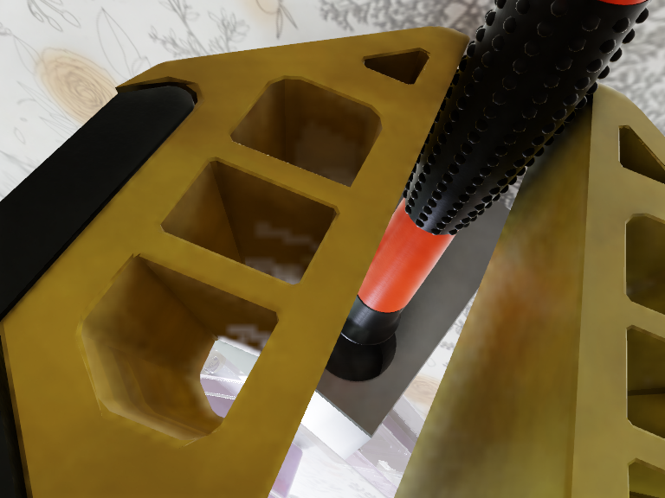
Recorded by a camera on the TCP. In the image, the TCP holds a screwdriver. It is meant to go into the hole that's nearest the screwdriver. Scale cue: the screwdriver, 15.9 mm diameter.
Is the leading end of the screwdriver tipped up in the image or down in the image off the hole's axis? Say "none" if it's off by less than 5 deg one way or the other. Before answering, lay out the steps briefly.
Leading end at [364, 313]
50 mm back along its center line: [440, 200]
If it were straight, that would be at [443, 186]
The difference has a component of 14.1 px down in the image
At about 5.46 px/mm, that's 14.1 / 5.46 = 2.6 mm
Its tail end leans asin(2.6 / 50) = 3° that way, so its leading end points up in the image
Answer: none

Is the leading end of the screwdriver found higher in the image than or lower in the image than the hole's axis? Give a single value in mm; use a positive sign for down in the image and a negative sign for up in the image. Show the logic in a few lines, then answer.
Leading end at [364, 313], hole at [354, 338]
Gap along the axis ≈ 1.4 mm
Pushed straight in, it lands at [362, 315]
Its miss has a component of 23.4 px up in the image
Scale that way ≈ 4.15 px/mm
Offset = 23.4 / 4.15 = 5.6 mm
Answer: -5.6

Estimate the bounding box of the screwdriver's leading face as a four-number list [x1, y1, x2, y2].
[330, 281, 398, 347]

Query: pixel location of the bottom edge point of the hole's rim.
[354, 381]

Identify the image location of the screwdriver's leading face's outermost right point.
[398, 315]

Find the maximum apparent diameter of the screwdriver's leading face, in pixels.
70 px

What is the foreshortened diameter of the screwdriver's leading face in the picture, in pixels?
63 px

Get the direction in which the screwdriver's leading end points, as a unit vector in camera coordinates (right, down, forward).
[-0.18, 0.44, 0.88]

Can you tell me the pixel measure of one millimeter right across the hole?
4.4
